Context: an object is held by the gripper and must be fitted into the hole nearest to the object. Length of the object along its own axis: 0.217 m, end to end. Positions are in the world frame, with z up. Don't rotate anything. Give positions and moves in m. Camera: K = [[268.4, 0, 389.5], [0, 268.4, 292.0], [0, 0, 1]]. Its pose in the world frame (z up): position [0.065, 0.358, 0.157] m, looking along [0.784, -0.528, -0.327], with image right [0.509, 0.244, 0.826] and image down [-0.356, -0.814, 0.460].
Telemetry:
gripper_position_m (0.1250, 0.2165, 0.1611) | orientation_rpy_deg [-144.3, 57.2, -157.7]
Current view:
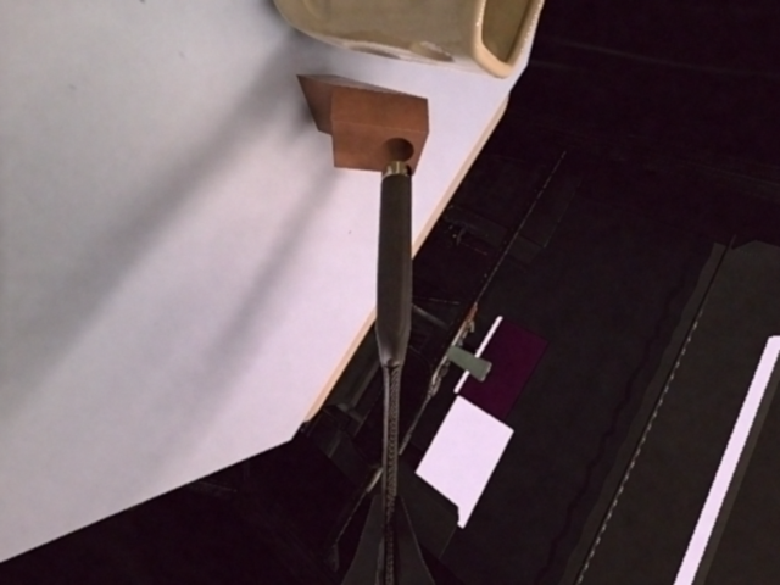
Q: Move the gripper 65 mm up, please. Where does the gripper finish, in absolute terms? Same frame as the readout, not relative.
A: (0.1250, 0.2165, 0.2261)

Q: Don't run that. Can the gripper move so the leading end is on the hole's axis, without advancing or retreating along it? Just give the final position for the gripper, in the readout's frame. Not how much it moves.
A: (0.1250, 0.2166, 0.1613)
